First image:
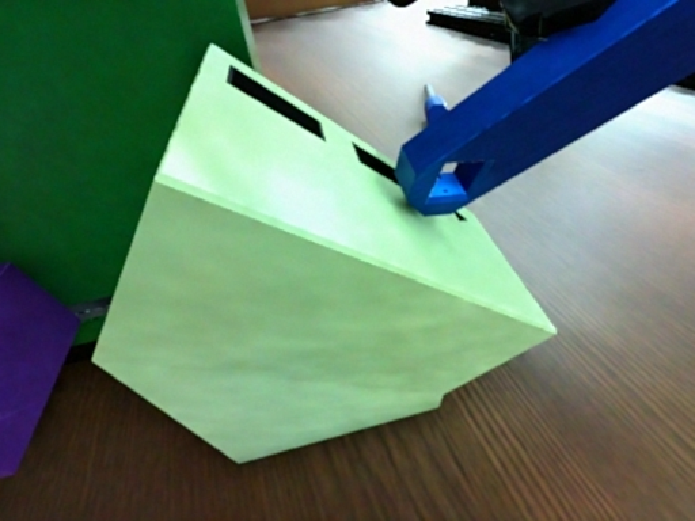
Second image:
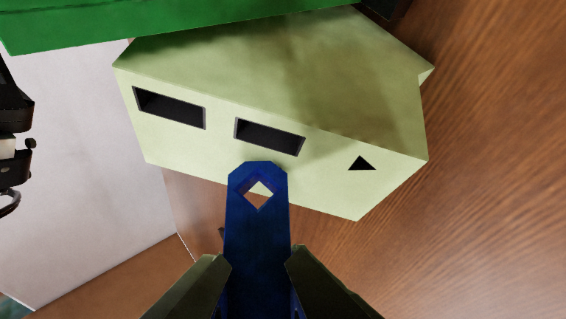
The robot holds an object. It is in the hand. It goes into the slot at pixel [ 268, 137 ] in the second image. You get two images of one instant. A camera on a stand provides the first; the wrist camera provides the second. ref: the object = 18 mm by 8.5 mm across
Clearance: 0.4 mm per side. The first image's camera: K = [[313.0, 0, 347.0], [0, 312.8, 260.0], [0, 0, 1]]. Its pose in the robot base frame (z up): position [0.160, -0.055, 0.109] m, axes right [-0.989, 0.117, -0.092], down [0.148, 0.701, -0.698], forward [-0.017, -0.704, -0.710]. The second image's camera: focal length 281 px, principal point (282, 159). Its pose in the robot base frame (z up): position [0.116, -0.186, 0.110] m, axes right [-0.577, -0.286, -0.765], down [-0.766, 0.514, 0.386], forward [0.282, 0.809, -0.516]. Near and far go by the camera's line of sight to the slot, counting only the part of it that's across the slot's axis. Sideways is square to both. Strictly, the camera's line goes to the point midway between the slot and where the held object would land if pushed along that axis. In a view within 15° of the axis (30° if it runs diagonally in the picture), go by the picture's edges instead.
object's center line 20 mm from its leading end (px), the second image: (258, 228)
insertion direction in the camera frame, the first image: [-0.58, 0.62, 0.52]
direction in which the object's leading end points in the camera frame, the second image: [-0.04, -0.88, 0.48]
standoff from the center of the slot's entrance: 2.2 mm

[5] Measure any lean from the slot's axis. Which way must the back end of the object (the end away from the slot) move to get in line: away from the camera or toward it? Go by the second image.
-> Toward it

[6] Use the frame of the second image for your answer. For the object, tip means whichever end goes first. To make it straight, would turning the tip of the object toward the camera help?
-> No
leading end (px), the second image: (258, 166)
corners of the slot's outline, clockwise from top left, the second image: (238, 118), (303, 137), (294, 155), (235, 138)
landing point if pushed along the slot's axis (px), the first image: (401, 202)
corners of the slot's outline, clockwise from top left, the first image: (353, 142), (407, 177), (419, 197), (361, 163)
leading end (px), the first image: (408, 194)

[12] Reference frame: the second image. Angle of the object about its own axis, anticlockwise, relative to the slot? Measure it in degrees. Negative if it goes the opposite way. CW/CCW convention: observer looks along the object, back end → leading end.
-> 10

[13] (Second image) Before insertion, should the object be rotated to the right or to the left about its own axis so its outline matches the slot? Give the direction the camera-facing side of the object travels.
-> right
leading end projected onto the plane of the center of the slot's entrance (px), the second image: (260, 161)
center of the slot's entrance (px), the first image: (387, 170)
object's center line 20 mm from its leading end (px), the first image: (501, 134)
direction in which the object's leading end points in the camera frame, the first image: [-0.77, 0.47, 0.42]
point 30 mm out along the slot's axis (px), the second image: (238, 236)

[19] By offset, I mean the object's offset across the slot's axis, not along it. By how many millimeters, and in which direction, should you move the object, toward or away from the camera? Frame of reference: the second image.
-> 13.0 mm toward the camera
